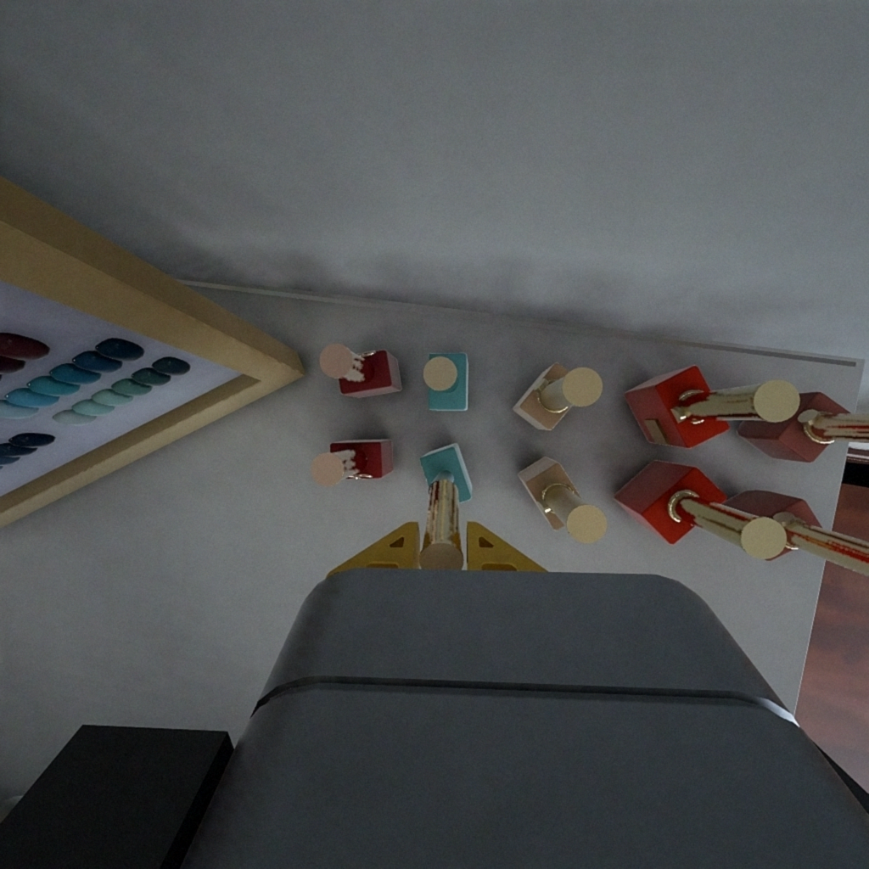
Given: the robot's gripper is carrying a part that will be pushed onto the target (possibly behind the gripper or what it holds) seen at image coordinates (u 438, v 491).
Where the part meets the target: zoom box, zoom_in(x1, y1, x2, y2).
zoom_in(390, 450, 490, 550)
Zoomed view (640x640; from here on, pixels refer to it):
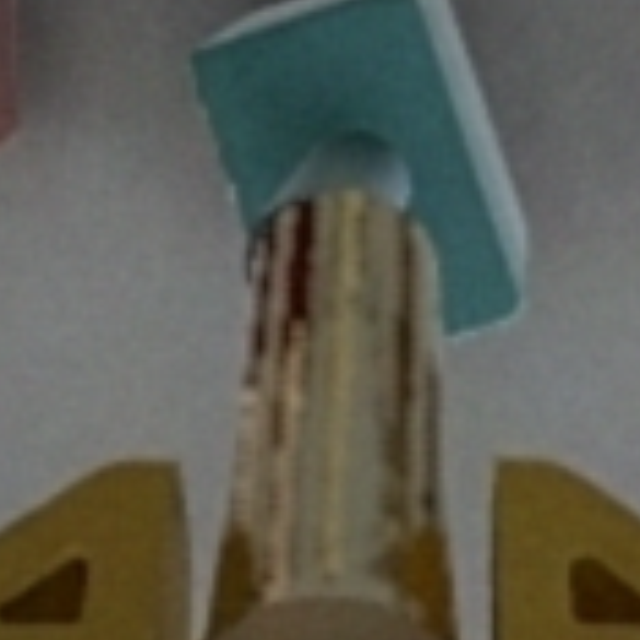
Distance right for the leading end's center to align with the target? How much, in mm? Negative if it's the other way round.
-2.7
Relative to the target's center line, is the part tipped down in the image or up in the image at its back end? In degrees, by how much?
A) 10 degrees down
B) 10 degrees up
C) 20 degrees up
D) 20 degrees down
D
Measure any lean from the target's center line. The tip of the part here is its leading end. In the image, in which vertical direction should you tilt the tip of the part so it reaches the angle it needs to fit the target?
Down
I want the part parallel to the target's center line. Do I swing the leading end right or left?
Right
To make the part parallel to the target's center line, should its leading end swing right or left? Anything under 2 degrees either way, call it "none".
Right
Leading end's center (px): (345, 272)
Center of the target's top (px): (311, 263)
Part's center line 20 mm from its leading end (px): (339, 439)
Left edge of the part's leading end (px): (252, 273)
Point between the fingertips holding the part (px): (338, 487)
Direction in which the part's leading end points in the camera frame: [0.04, -0.37, 0.93]
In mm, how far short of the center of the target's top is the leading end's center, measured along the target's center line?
Hard to tell from nearly end-on: about 0 to 15 mm. A side view would help.
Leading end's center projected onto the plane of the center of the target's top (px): (350, 261)
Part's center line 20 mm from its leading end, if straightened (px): (317, 332)
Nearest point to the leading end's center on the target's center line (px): (305, 274)
